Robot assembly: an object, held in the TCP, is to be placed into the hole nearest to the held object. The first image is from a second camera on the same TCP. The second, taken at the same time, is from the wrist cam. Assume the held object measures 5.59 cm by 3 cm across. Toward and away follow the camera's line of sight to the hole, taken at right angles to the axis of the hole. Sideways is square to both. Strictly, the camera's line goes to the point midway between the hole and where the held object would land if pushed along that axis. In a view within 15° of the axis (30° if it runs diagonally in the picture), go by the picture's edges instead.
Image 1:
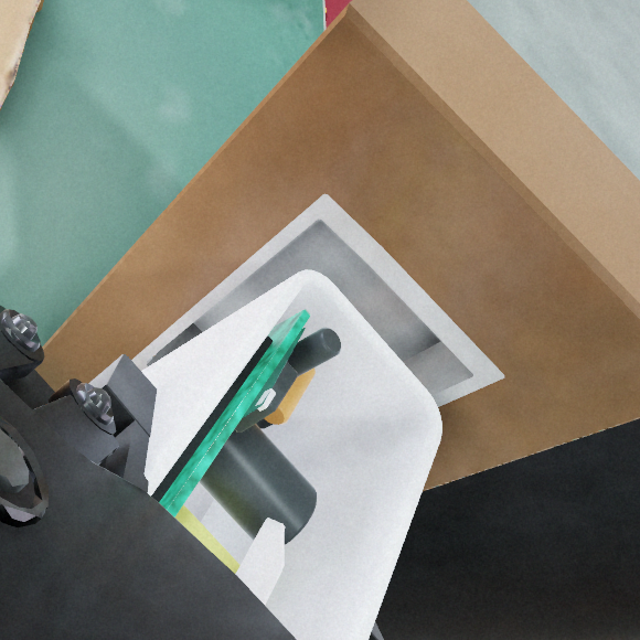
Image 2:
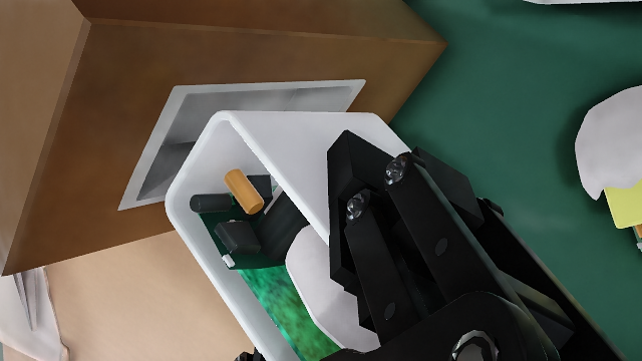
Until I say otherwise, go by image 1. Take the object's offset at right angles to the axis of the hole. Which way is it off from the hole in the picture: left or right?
Left

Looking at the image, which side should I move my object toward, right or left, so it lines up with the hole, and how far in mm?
Right, 0.8 mm

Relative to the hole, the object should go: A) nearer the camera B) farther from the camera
A

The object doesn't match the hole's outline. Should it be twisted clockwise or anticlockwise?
anticlockwise

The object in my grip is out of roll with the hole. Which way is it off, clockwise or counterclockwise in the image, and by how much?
Clockwise, by 4°.

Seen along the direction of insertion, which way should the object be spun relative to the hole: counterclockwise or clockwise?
It should be spun counterclockwise.
